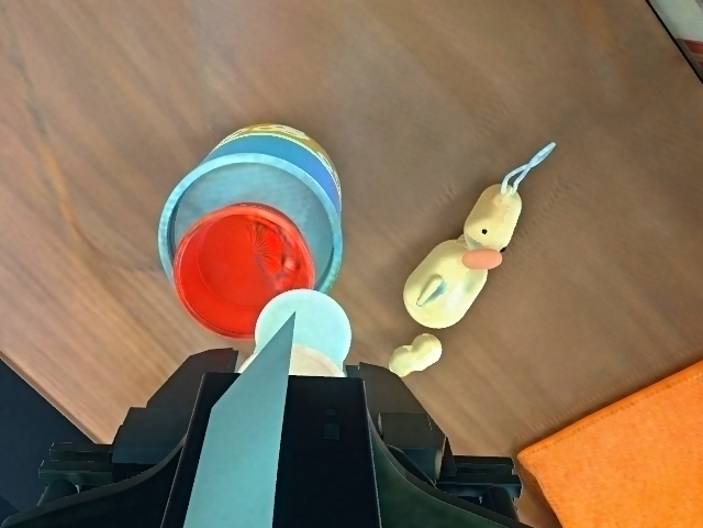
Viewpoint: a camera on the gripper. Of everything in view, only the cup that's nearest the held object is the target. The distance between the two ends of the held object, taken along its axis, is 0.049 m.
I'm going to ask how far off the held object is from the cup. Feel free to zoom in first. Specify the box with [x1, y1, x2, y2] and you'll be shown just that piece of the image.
[90, 60, 510, 480]
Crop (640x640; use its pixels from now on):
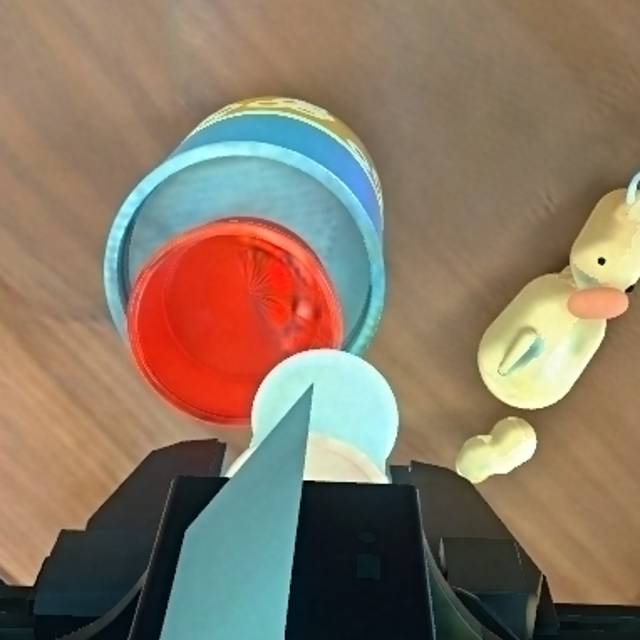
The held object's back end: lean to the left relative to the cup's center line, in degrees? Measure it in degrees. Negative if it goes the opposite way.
2
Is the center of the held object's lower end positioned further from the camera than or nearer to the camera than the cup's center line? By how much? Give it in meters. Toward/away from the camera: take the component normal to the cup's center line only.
Further, 0.0042 m
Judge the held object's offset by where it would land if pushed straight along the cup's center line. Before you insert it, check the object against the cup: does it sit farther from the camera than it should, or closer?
Farther
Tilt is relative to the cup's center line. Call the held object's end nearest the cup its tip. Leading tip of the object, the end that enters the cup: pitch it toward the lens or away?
Toward the lens
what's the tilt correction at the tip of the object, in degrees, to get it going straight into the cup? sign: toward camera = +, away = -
+4°
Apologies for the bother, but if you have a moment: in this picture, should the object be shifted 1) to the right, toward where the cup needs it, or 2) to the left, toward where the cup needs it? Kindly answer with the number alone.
2
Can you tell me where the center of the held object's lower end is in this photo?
(325, 418)
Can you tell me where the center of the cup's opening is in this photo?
(234, 329)
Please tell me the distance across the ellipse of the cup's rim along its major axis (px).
196 px
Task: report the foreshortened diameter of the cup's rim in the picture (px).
182 px
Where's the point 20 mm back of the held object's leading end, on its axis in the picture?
(318, 454)
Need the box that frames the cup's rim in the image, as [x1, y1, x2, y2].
[136, 234, 332, 419]
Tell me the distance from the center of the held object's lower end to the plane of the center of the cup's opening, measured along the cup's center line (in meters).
0.0258 m
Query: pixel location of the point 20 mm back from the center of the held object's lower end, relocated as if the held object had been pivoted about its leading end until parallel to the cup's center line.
(320, 462)
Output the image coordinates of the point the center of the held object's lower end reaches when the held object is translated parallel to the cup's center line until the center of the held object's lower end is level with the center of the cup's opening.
(331, 370)
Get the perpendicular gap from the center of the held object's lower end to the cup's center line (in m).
0.0232 m
